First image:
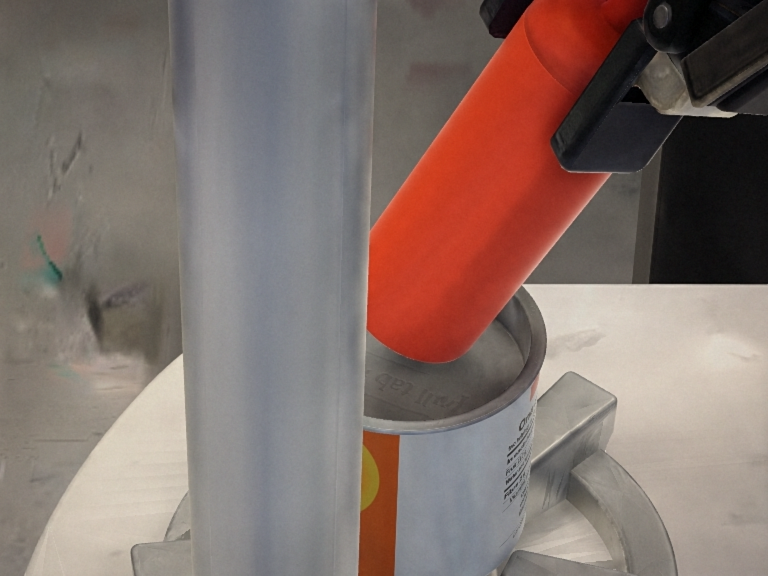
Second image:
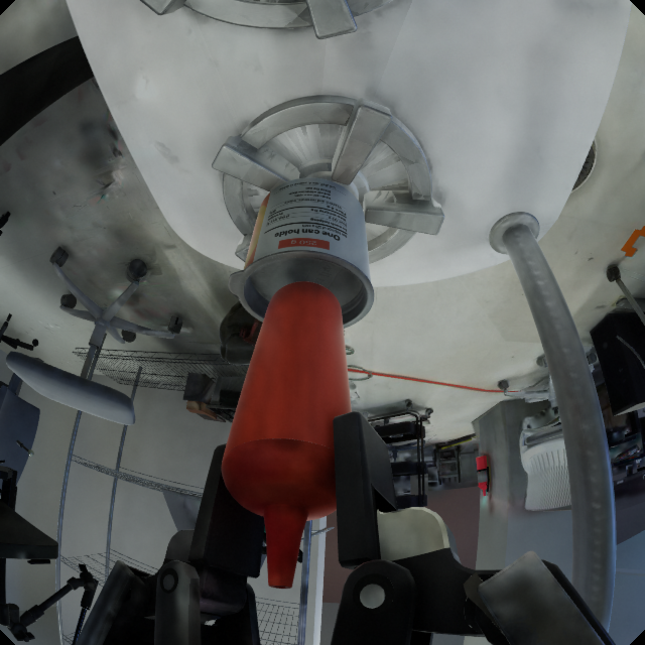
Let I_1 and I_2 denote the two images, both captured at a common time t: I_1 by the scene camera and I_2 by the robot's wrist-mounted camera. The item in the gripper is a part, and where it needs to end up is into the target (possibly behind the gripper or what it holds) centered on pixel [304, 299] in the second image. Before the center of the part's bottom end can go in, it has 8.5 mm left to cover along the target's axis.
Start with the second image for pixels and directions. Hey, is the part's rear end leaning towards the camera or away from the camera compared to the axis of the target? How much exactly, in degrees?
towards, 27°
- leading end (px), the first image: (407, 307)
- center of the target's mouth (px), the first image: (405, 333)
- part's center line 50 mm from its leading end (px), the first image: (516, 162)
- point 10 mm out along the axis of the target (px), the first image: (406, 300)
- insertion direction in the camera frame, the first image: [-0.01, 0.77, 0.64]
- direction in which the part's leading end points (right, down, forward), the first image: [-0.46, 0.63, 0.63]
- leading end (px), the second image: (304, 313)
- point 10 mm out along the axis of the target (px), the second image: (303, 317)
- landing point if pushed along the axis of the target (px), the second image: (306, 298)
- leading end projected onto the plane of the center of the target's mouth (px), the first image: (406, 334)
